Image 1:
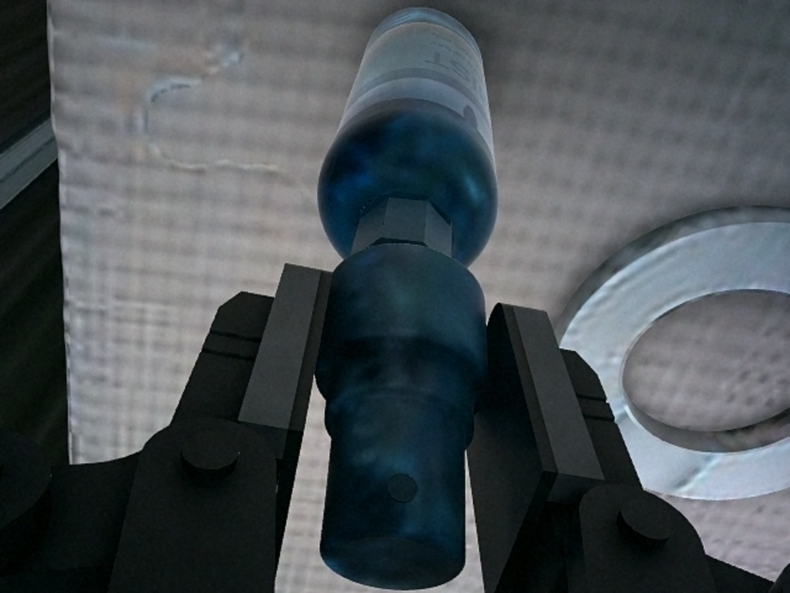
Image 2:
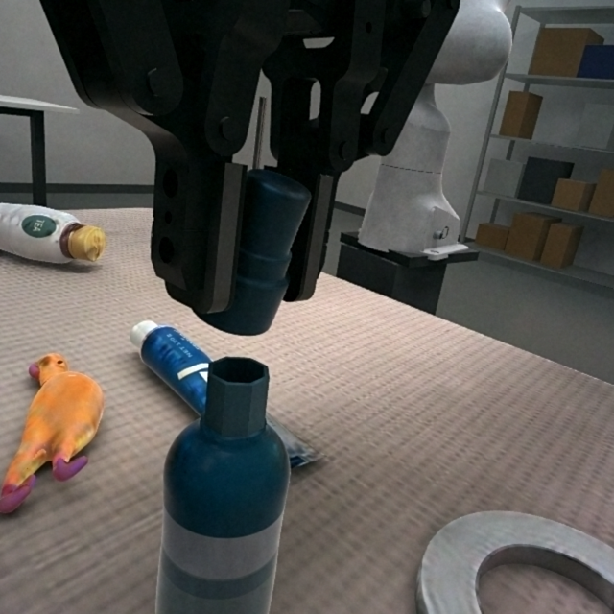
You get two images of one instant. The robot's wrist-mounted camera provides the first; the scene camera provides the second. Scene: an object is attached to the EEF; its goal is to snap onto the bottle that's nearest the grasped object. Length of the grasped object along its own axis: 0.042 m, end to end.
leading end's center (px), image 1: (405, 298)
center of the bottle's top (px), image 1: (397, 285)
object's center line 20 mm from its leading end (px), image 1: (396, 406)
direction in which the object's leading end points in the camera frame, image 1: [0.07, -0.73, 0.68]
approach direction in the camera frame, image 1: [0.07, -0.53, 0.85]
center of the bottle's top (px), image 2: (238, 370)
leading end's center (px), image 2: (230, 312)
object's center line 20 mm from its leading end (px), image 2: (251, 253)
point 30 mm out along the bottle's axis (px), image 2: (249, 272)
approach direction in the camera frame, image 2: [-0.14, 0.93, 0.33]
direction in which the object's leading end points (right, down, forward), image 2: [-0.35, 0.82, 0.45]
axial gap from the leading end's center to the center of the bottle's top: 15.2 mm
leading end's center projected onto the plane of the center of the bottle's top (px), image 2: (226, 359)
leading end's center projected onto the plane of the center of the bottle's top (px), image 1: (410, 251)

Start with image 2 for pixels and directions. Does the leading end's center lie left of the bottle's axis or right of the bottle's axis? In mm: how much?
left, 4.1 mm

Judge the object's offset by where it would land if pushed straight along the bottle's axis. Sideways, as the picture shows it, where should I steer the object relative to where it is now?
Further right

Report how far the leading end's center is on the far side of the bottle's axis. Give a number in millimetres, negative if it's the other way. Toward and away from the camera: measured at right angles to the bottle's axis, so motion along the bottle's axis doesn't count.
6.0

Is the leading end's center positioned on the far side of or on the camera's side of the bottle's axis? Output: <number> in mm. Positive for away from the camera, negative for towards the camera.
6.0

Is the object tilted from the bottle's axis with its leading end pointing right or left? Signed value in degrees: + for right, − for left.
-11.8

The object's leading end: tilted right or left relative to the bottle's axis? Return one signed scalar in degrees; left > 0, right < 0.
11.8

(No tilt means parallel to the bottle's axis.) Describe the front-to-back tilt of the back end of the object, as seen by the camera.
Leaning toward the camera

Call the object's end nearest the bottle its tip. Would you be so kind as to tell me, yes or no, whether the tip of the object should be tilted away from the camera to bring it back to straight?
No

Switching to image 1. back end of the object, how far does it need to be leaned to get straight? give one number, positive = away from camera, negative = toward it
-15.1°

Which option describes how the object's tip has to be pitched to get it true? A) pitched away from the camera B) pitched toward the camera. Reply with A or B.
A
